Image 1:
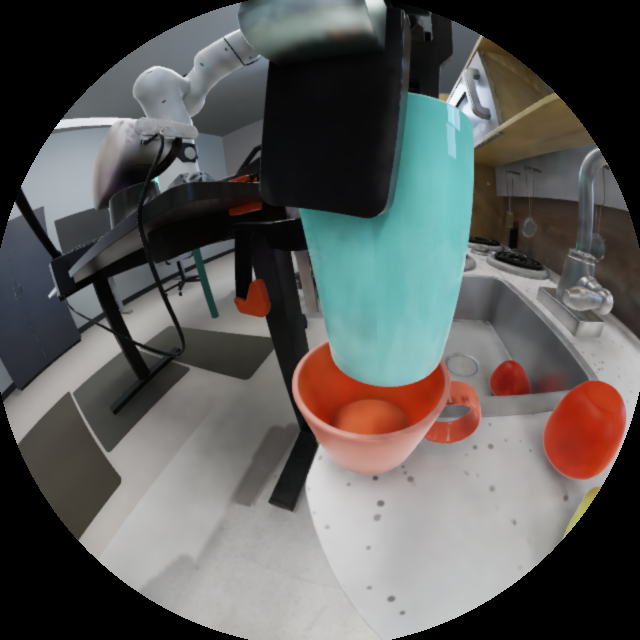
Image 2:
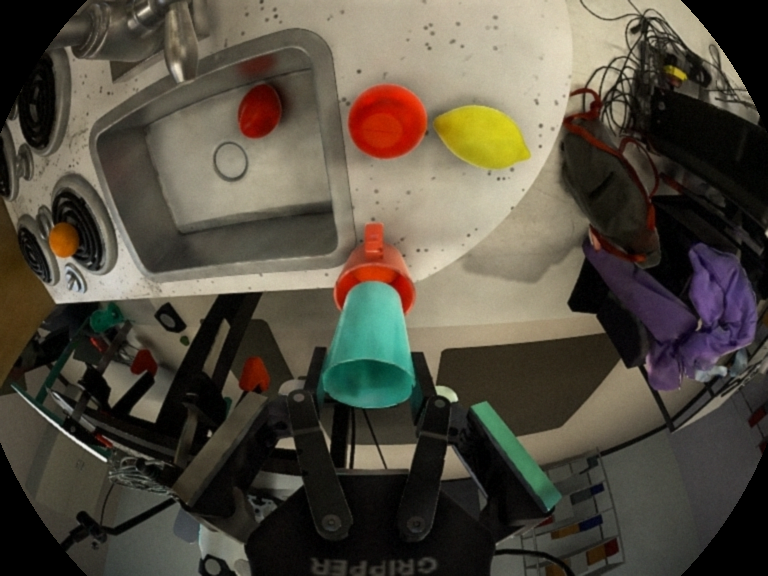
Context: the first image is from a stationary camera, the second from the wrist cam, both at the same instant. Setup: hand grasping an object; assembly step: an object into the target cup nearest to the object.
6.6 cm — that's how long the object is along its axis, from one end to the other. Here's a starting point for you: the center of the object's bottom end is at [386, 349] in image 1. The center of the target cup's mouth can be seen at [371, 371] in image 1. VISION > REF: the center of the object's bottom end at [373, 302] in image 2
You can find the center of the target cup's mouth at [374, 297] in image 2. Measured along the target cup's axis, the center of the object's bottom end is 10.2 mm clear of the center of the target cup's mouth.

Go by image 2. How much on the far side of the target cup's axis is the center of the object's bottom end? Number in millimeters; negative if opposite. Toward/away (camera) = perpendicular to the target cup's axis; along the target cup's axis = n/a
-5
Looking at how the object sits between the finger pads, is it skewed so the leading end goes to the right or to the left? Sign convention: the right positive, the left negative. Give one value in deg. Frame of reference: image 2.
2
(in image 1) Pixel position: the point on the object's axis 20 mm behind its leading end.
[388, 292]
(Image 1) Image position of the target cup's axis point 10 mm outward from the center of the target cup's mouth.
[371, 348]
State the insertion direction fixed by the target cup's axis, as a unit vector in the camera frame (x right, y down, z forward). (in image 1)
[0.12, 0.88, 0.46]
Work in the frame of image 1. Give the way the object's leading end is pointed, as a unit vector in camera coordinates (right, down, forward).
[0.12, 0.88, 0.46]
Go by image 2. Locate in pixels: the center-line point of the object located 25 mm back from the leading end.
[371, 329]
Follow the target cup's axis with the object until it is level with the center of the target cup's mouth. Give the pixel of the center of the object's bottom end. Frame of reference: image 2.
[373, 292]
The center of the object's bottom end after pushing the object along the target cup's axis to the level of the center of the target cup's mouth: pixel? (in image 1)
[385, 372]
